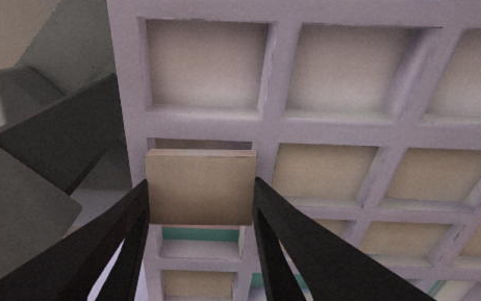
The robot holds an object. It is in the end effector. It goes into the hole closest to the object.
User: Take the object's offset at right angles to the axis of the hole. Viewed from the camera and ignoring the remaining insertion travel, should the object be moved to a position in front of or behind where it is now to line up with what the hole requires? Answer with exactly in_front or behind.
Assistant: in_front

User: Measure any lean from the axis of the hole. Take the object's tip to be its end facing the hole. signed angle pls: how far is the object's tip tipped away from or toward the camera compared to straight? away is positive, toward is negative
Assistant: +11.2°

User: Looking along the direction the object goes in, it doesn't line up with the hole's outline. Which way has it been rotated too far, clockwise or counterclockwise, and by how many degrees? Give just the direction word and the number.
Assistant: counterclockwise 1.5
